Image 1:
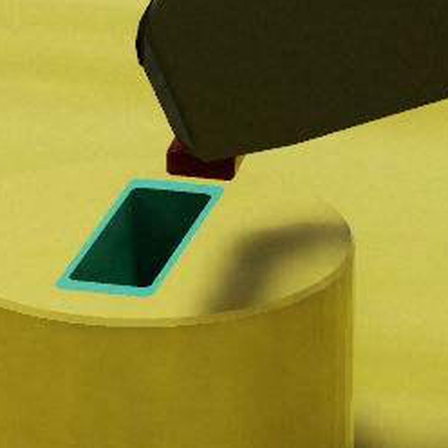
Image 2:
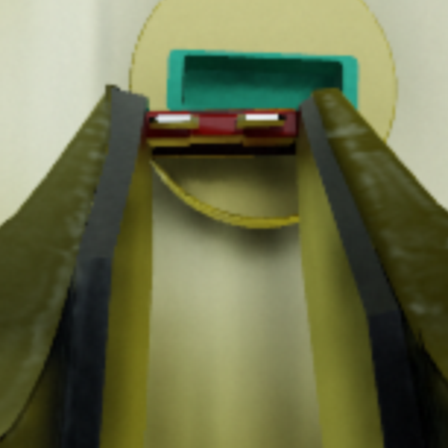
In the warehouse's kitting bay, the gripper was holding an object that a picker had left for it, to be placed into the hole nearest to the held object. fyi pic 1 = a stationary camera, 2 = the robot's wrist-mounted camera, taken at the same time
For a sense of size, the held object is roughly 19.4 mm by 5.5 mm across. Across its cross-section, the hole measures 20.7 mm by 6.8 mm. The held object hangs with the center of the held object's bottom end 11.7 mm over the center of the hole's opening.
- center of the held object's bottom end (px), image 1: (221, 136)
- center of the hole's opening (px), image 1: (141, 236)
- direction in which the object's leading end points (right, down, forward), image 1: [-0.01, 0.94, 0.35]
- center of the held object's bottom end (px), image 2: (215, 134)
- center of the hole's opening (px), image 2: (262, 83)
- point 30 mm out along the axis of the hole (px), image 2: (271, 40)
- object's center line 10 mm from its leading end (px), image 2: (216, 126)
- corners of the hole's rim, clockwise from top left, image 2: (183, 54), (343, 60), (342, 113), (181, 106)
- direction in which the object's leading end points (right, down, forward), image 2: [0.05, 0.25, 0.97]
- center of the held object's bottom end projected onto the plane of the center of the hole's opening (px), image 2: (215, 144)
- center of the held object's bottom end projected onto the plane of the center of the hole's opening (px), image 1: (221, 272)

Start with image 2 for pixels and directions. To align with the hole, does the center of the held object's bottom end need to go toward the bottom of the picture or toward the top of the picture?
up

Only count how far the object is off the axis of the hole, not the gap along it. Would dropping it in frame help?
No

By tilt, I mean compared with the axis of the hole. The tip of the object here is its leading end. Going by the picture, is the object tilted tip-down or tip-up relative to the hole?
tip-up

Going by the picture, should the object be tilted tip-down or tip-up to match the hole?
tip-down

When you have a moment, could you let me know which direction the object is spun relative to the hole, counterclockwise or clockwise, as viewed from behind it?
Counterclockwise

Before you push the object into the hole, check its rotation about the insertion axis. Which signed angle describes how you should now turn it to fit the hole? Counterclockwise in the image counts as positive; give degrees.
-3°

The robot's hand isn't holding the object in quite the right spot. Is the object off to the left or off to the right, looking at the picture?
It's off to the left.

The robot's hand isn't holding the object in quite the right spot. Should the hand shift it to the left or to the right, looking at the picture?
It should shift it to the right.
